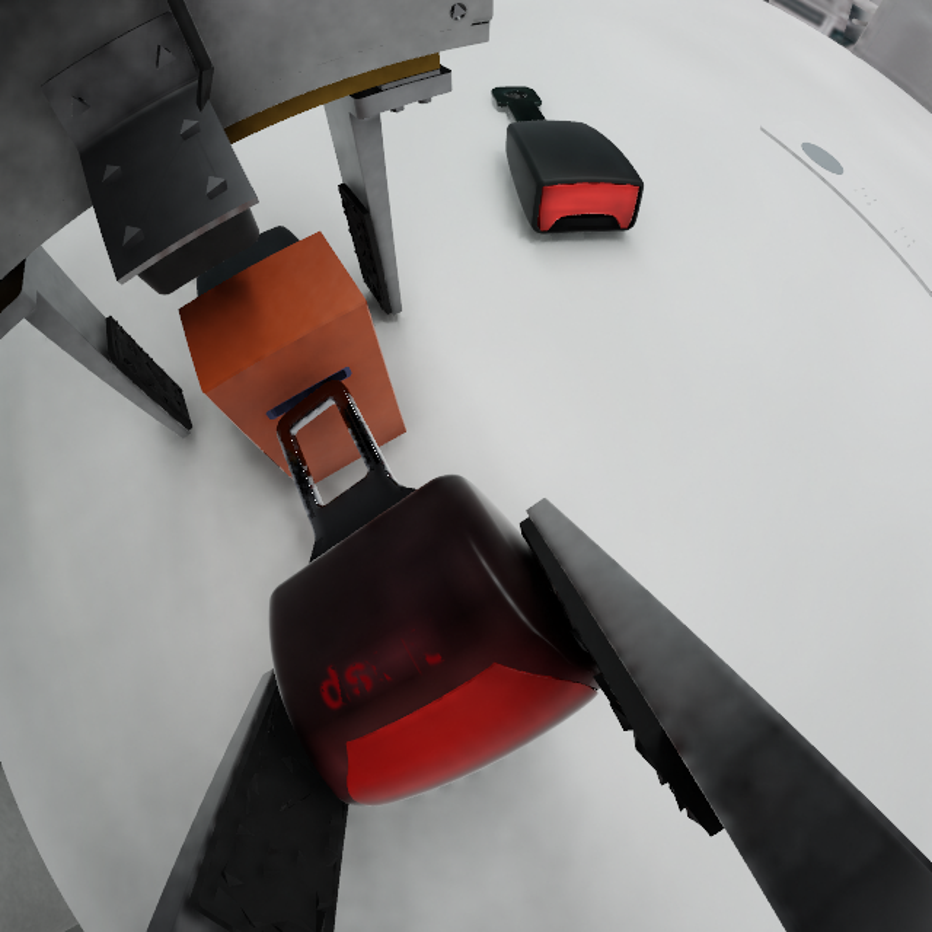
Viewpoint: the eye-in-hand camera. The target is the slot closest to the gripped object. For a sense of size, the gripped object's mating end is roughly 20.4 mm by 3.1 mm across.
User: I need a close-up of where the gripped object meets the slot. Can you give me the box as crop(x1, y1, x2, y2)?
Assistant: crop(50, 350, 460, 760)
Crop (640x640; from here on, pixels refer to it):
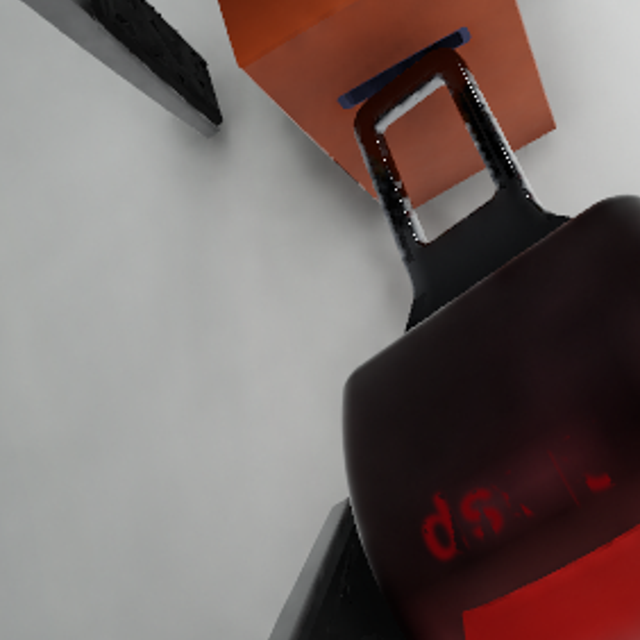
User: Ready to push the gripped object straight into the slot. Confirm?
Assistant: No. Swing the gripped object's tail end 2° right and 9° away from the camera, pivoting on its leading end. Roll it 13° clockwise, as seen from its tail end. Move the gripped object 1.3 mm right and 4.6 mm away from the camera. Then push it straight in.
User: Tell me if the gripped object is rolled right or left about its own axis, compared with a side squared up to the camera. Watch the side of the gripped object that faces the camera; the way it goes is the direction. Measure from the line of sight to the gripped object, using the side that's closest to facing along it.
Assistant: Left
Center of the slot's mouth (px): (404, 68)
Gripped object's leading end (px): (401, 79)
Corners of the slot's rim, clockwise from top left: (343, 95), (458, 30), (464, 43), (352, 106)
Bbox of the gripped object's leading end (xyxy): [351, 39, 452, 118]
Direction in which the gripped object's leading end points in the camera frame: [-0.48, -0.75, 0.45]
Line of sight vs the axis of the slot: 56°
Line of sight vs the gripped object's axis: 47°
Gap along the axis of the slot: 4.7 mm
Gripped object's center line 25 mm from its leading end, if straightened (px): (469, 213)
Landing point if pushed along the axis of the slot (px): (390, 57)
